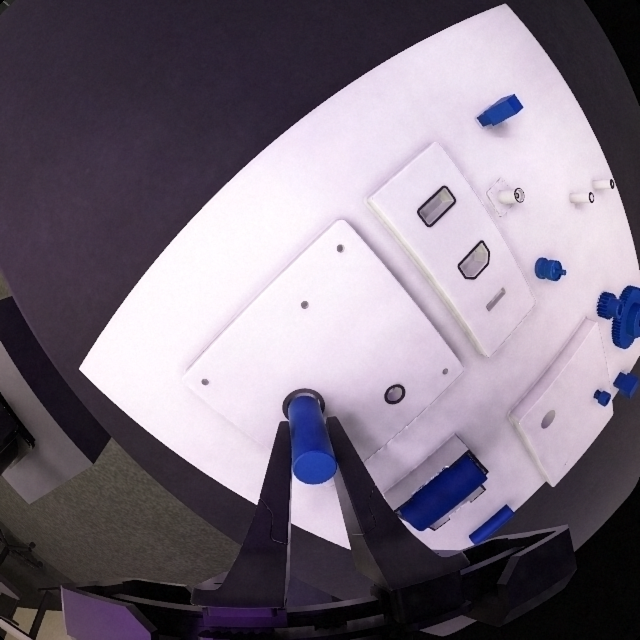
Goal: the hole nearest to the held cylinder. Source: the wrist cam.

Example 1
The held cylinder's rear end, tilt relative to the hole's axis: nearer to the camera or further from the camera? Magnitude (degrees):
4.8 deg nearer
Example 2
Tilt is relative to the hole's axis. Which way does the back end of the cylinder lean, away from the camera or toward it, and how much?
Toward the camera, 4.8 degrees.
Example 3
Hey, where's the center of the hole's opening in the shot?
(303, 407)
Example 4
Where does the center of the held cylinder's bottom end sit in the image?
(304, 409)
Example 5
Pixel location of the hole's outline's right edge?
(320, 403)
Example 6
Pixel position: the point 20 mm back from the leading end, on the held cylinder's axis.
(307, 429)
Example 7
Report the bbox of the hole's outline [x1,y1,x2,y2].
[287, 392, 320, 421]
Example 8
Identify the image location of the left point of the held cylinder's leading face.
(288, 412)
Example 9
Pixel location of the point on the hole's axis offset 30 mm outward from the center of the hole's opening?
(311, 442)
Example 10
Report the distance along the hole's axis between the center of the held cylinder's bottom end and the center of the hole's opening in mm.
3.1 mm
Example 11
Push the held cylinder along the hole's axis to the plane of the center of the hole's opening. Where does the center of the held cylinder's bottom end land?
(303, 406)
